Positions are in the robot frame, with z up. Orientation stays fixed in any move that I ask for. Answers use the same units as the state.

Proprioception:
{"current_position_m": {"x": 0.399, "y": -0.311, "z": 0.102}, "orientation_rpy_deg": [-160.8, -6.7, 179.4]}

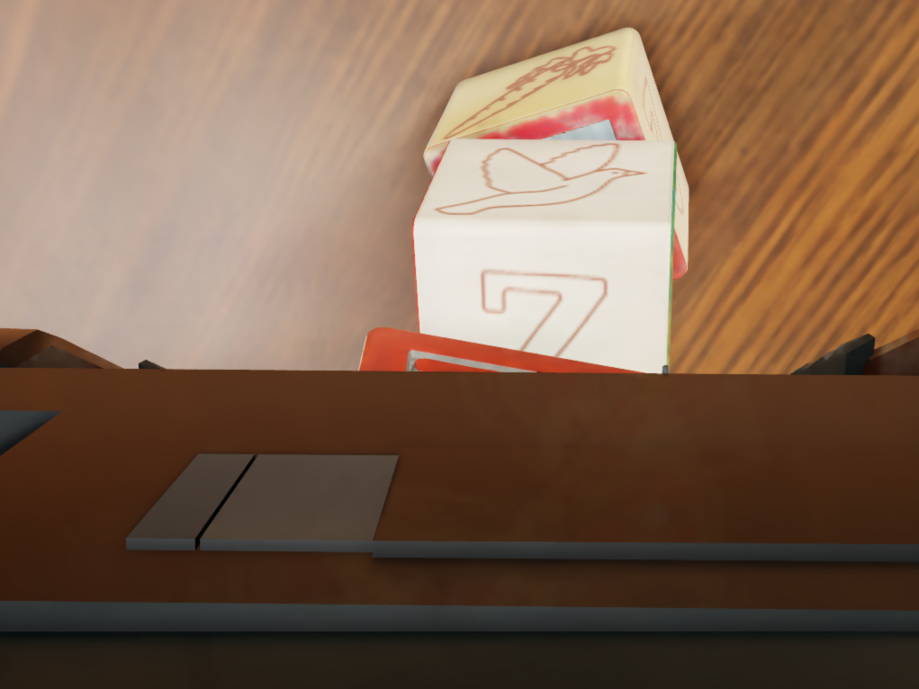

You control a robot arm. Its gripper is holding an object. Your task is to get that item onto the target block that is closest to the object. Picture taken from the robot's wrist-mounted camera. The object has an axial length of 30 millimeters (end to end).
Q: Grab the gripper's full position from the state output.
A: {"x": 0.399, "y": -0.311, "z": 0.102}
